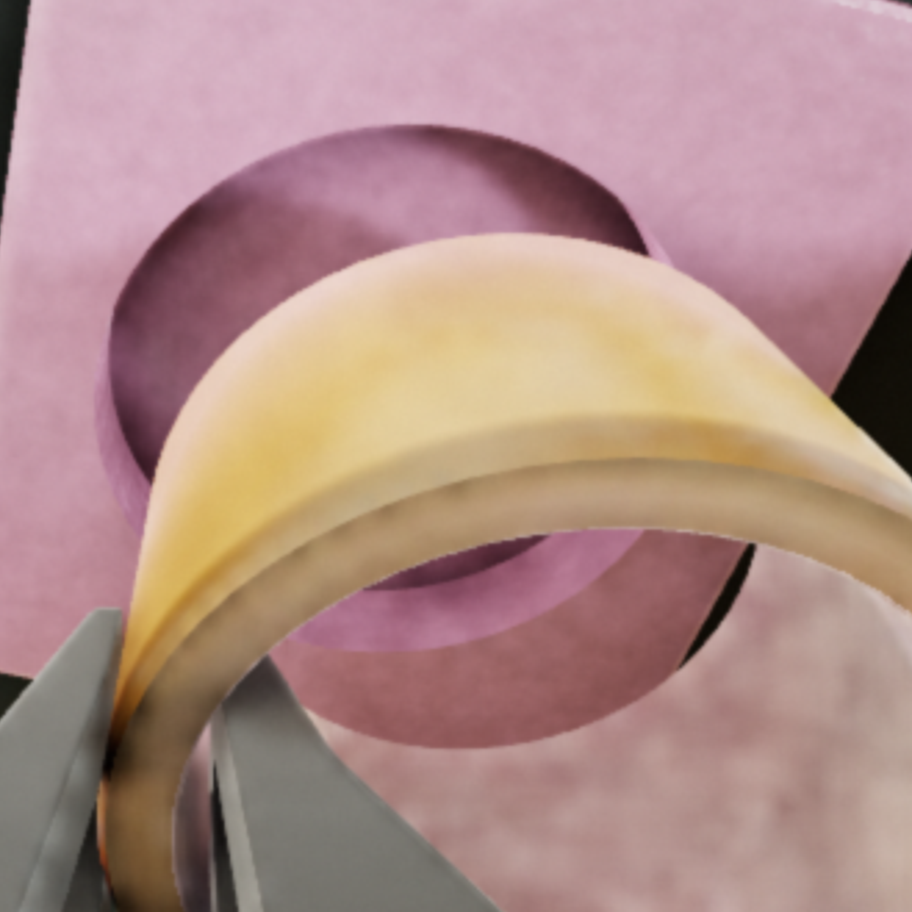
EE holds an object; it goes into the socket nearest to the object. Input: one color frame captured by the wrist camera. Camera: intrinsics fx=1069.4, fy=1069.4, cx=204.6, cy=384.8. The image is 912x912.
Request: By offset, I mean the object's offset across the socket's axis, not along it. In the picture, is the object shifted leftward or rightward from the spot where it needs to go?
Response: It's shifted rightward.

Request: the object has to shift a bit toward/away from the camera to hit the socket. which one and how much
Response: toward, 8.4 mm

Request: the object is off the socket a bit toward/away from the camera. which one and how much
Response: away, 8.4 mm
